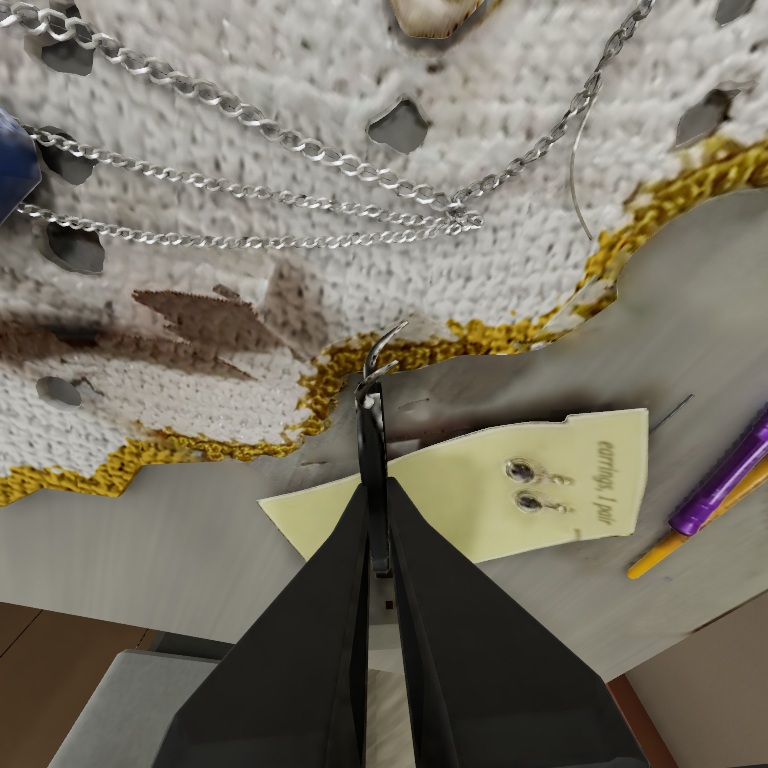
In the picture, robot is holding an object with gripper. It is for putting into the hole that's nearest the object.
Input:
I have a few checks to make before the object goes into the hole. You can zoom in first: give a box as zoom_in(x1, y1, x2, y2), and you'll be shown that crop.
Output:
zoom_in(330, 510, 430, 610)
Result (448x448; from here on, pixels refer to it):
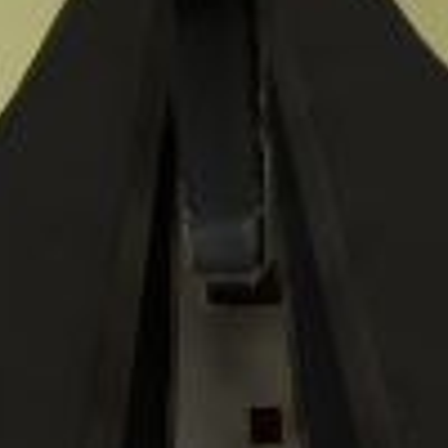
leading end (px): (229, 280)
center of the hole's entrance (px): (254, 283)
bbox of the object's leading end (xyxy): [198, 269, 261, 291]
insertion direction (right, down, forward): [-0.04, 0.90, 0.44]
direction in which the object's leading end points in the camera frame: [0.02, 0.83, 0.55]
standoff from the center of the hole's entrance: 1.8 mm

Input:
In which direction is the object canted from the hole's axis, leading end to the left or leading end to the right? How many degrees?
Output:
3° right

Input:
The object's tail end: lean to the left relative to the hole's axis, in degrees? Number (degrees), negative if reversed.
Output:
3

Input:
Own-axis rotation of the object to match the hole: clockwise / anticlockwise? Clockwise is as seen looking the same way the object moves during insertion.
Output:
anticlockwise

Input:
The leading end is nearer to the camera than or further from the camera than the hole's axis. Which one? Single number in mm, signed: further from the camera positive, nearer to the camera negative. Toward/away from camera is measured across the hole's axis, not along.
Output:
-1.0

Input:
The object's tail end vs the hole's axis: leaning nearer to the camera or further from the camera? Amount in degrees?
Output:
7° nearer
